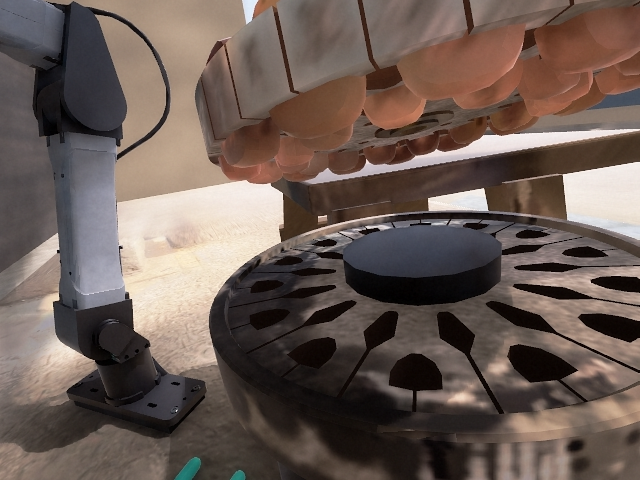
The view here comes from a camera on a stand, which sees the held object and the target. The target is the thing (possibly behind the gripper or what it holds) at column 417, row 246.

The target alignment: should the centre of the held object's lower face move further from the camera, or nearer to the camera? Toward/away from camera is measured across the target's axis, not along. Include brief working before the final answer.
Leading end at x=416, y=145, target at x=417, y=246
Gap along the axis ≈ 39.4 mm
Pushed straight on, it lands at x=422, y=255
Its miss has a component of 9.8 px nearer to the camera
Scale that way ≈ 0.9 px/mm
Offset = 9.8 / 0.9 = 10.9 mm
So: further
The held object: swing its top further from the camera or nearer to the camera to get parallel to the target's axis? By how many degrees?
nearer, 11°
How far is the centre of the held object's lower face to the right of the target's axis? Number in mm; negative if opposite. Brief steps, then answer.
Leading end at x=416, y=145, target at x=417, y=246
Gap along the axis ≈ 39.4 mm
Pushed straight on, it lands at x=422, y=255
Its miss has a component of 5.0 px to the right
Scale that way ≈ 2.73 px/mm
Offset = 5.0 / 2.73 = 1.8 mm
So: 1.8
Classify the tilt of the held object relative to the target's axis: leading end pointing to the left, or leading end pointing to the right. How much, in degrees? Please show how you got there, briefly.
Leading end at x=416, y=145
30 mm back along its center line: x=399, y=53
If it were straight, that would be at x=411, y=45
The difference has a component of 12.3 px to the left
At about 3.29 px/mm, that's 12.3 / 3.29 = 3.7 mm
Its top leans asin(3.7 / 30) = 7° that way, so its leading end points to the right
So: right, 7°
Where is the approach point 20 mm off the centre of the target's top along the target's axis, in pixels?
x=414, y=196
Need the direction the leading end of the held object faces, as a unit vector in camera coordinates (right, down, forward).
[0.21, 0.98, 0.08]
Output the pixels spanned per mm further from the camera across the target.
0.8
